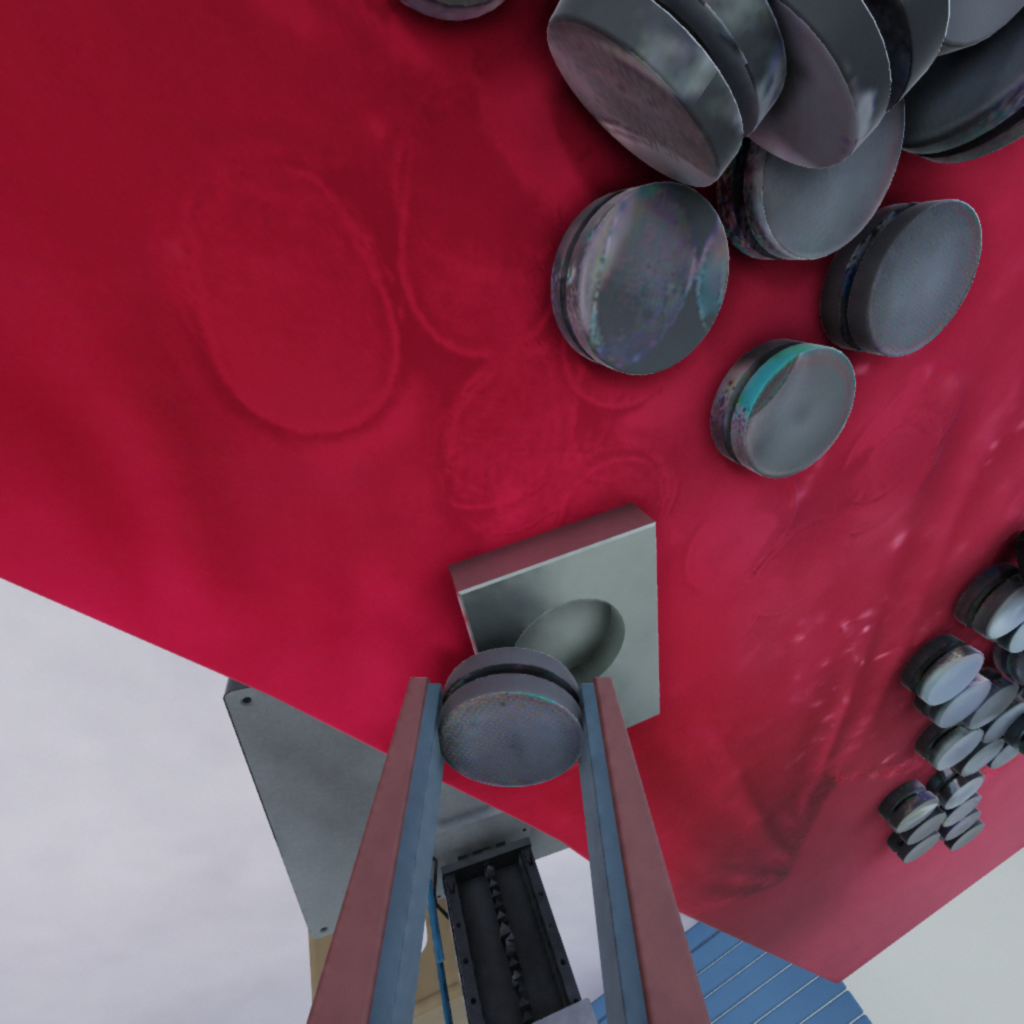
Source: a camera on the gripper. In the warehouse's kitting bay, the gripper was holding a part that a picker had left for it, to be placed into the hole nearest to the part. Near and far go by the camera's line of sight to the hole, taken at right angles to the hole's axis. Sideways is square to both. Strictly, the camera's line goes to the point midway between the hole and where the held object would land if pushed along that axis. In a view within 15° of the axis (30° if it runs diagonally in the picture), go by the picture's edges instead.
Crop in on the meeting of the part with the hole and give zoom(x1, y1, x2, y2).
zoom(260, 420, 700, 860)
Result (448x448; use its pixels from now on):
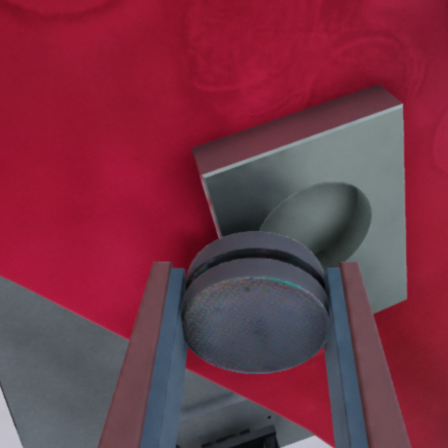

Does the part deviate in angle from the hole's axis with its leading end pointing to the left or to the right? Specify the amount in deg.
18° right
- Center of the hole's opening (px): [315, 234]
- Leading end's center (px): [255, 281]
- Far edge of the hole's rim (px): [331, 270]
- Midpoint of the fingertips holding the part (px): [255, 295]
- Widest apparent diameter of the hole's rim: 127 px
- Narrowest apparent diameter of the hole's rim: 85 px
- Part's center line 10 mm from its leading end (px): [255, 317]
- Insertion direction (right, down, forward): [-0.32, -0.45, 0.84]
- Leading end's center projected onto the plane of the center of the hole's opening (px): [244, 252]
